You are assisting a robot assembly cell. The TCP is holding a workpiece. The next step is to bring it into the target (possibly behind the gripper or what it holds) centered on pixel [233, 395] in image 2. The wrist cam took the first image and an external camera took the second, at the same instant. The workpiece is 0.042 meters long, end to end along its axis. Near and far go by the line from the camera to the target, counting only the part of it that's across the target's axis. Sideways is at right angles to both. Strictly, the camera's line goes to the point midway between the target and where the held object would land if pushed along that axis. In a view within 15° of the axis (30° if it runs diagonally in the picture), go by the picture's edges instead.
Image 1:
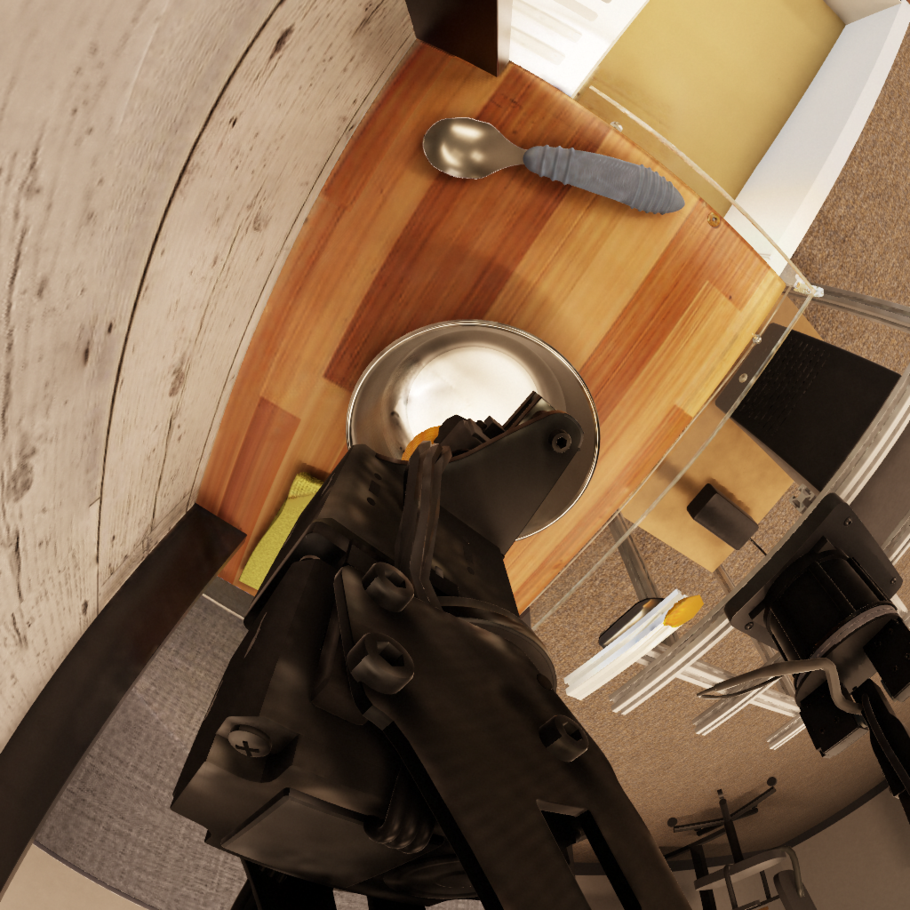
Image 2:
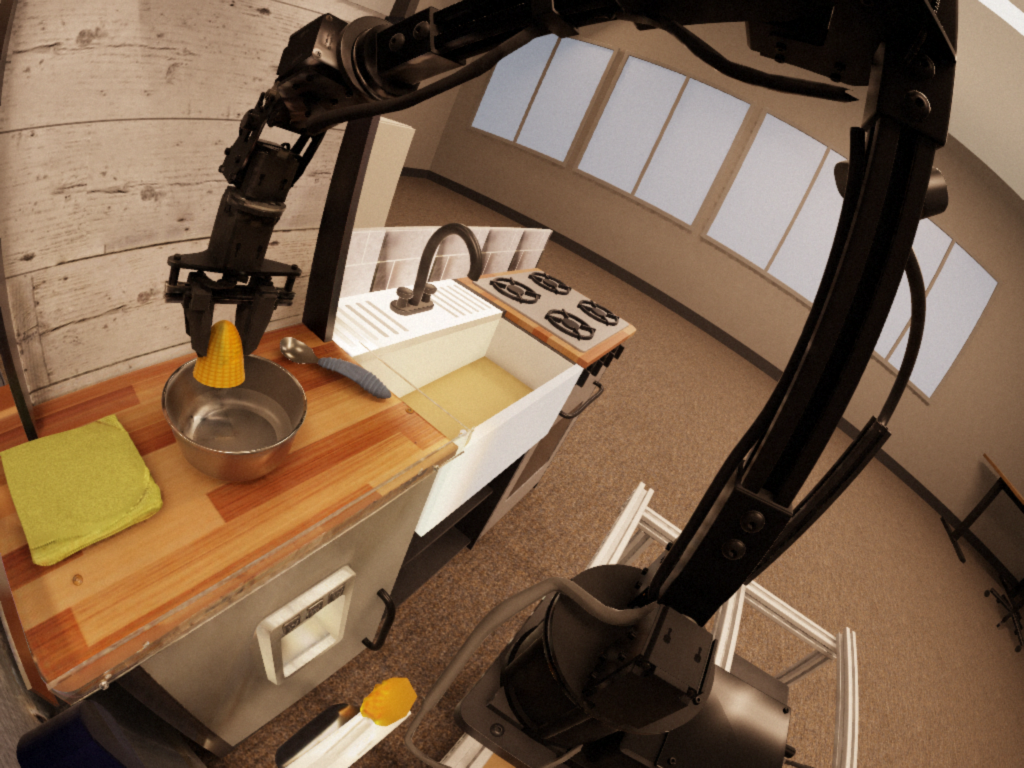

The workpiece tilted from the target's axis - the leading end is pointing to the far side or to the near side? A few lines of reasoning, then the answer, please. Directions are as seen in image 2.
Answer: Leading end at (218, 374)
30 mm back along its center line: (223, 336)
If it were straight, that would be at (219, 339)
The difference has a component of 4.5 px to the far side
At about 0.78 px/mm, that's 4.5 / 0.78 = 5.8 mm
Its tail end leans asin(5.8 / 30) = 11° that way, so its leading end points to the near side
Answer: near side
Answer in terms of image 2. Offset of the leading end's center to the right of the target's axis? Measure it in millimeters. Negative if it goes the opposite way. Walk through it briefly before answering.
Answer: Leading end at (218, 374), target at (233, 395)
Gap along the axis ≈ 17.8 mm
Pushed straight in, it lands at (219, 393)
Its miss has a component of 14.6 px left
Scale that way ≈ 1.25 px/mm
Offset = 14.6 / 1.25 = 11.7 mm
Answer: -11.7
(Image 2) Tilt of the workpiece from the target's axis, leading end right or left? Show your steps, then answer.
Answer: Leading end at (218, 374)
30 mm back along its center line: (223, 336)
If it were straight, that would be at (219, 339)
The difference has a component of 4.1 px right
At about 1.35 px/mm, that's 4.1 / 1.35 = 3.0 mm
Its tail end leans asin(3.0 / 30) = 6° that way, so its leading end points left
Answer: left
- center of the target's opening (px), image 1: (473, 445)
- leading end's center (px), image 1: (447, 471)
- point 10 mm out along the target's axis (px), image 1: (473, 455)
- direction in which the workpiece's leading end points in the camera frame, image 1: [0.05, -0.23, 0.97]
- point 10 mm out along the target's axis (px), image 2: (233, 385)
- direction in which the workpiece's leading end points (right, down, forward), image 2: [-0.35, 0.89, 0.31]
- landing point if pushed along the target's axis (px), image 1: (449, 454)
